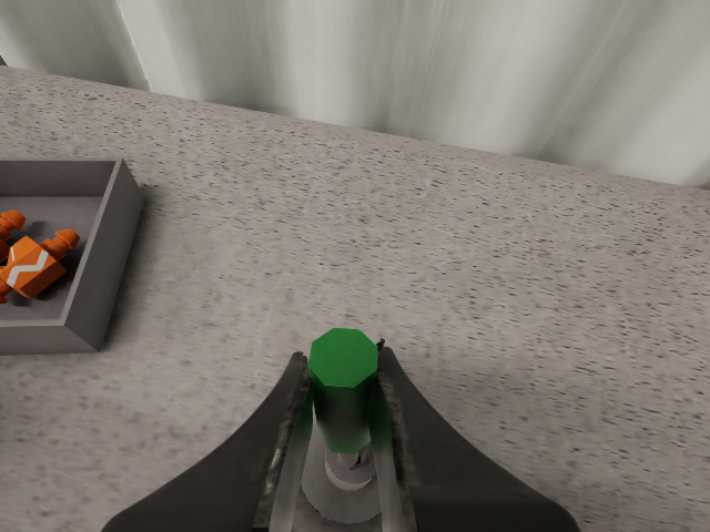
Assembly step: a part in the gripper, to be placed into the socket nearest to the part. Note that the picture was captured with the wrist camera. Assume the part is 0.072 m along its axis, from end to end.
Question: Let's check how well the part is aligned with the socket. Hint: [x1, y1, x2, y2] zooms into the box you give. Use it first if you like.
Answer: [310, 402, 440, 532]
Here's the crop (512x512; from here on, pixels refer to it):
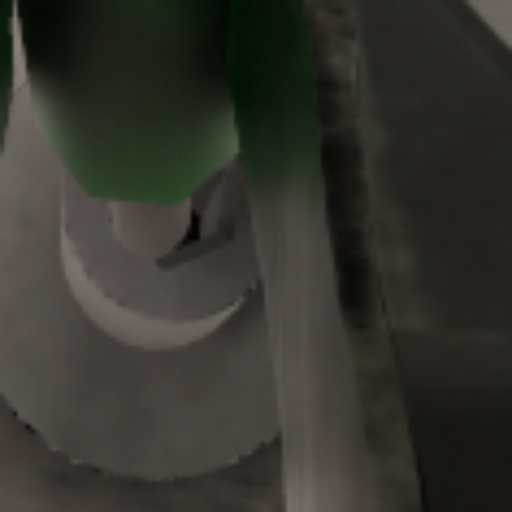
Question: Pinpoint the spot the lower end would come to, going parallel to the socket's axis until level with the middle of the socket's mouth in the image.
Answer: (150,247)
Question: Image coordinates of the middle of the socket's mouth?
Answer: (176,191)
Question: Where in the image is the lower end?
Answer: (152,243)
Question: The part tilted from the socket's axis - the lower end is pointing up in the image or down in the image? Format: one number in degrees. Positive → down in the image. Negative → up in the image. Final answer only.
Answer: 12
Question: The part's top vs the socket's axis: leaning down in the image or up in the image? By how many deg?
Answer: 12 degrees up
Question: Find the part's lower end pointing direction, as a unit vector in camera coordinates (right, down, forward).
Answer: [0.01, 0.70, 0.72]
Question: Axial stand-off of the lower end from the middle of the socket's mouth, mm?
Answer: Unclear from nearly end-on: about 0 to 18 mm. A side view would settle it.
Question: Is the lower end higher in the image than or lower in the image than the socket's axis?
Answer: lower
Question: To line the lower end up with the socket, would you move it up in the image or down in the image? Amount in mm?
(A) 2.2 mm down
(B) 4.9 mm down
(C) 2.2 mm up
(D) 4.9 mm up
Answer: D
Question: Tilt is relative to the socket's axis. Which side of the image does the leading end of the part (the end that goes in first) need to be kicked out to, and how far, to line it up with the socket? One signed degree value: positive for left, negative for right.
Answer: 4°
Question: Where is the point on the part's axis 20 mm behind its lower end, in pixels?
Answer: (148,157)
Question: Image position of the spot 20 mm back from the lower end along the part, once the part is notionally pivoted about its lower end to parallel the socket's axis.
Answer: (163,211)
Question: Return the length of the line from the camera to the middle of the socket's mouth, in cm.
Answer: 16.9 cm
